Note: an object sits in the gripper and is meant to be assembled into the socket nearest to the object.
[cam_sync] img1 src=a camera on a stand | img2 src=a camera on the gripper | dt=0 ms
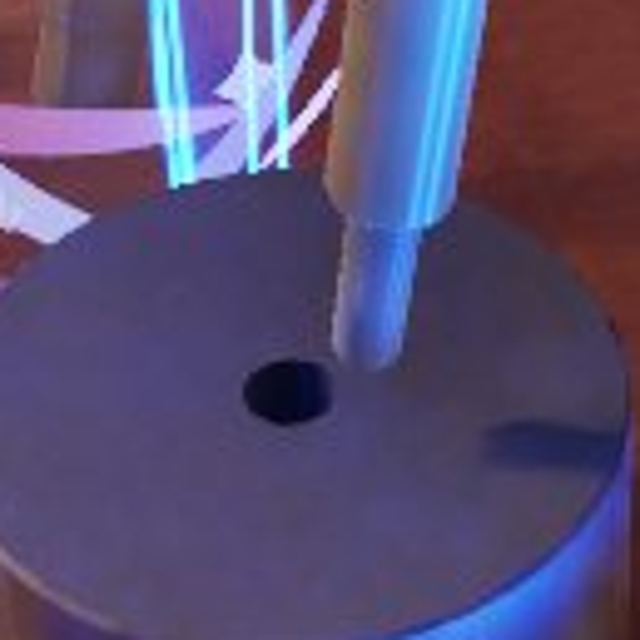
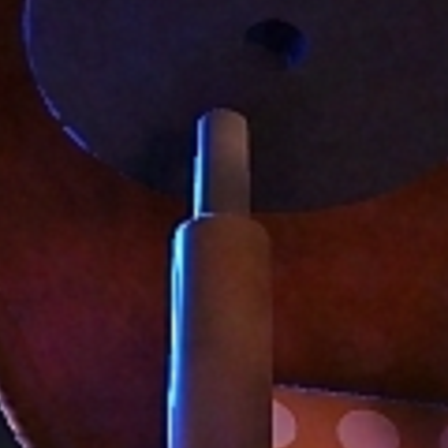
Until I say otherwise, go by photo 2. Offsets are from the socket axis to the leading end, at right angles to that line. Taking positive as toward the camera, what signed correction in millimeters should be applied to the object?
+4 mm
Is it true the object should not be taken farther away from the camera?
Yes
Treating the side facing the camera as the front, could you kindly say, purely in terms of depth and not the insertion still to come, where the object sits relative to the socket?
Behind it
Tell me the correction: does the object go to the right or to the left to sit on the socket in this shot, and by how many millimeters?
To the right, 5 millimeters
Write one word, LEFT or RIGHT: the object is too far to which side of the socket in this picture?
LEFT
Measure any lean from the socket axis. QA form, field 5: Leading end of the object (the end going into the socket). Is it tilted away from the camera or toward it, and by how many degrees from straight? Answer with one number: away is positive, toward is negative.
-9°
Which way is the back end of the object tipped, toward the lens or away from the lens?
Away from the lens
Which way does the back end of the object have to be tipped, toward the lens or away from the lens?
Toward the lens
